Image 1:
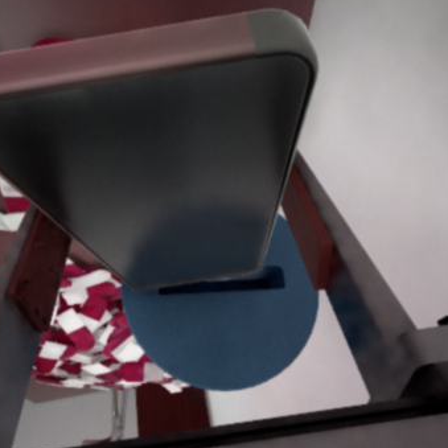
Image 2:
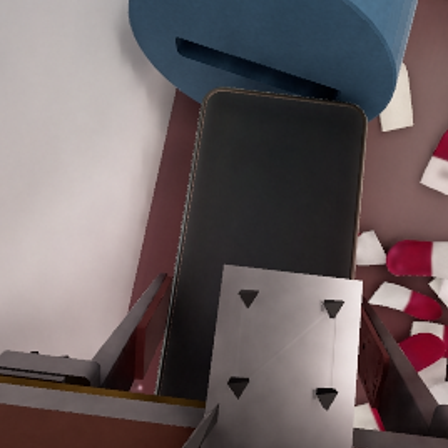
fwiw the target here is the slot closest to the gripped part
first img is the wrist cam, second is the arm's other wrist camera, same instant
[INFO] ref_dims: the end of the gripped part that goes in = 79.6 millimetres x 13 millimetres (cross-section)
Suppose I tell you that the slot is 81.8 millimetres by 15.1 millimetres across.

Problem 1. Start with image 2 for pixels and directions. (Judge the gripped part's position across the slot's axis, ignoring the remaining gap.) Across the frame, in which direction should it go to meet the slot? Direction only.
left

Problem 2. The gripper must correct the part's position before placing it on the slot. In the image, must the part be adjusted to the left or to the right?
To the left

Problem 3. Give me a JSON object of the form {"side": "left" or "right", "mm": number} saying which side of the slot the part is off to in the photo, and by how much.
{"side": "right", "mm": 17.0}

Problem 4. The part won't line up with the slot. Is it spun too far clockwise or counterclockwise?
It's spun 4° too far counterclockwise.

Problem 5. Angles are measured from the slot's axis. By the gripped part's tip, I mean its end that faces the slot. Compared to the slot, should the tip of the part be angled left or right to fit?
Right.

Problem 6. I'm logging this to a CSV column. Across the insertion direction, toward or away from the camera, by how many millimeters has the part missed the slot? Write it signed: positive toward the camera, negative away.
-3.3
